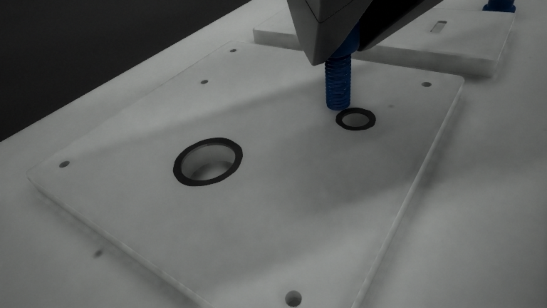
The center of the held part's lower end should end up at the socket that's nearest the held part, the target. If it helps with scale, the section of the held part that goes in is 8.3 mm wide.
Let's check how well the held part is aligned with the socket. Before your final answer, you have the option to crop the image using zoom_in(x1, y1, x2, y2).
zoom_in(290, 20, 400, 130)
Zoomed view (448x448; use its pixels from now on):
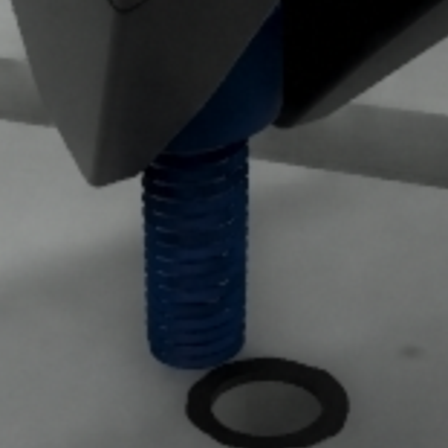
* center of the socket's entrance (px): [266, 403]
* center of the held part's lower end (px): [195, 342]
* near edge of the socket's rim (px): [267, 436]
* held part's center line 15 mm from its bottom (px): [193, 179]
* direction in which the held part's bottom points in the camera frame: [0.13, 0.75, 0.64]
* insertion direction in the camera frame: [0.14, 0.75, 0.65]
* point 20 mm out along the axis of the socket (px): [272, 171]
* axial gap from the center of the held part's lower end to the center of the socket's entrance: 0.5 mm
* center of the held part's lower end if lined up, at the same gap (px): [266, 398]
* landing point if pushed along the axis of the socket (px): [195, 347]
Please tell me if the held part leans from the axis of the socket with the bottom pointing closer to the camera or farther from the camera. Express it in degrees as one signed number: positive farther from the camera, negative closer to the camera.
0
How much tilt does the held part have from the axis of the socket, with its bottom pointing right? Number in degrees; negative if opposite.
0
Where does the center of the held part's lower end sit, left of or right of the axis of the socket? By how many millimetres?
left, 5.8 mm
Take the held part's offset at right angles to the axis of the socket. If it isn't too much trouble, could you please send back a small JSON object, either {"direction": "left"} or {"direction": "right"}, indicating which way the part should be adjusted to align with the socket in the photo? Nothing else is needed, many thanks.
{"direction": "right"}
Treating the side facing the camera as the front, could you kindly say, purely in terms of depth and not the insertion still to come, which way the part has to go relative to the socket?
Toward the front
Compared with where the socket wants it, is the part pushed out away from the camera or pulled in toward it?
Pushed out
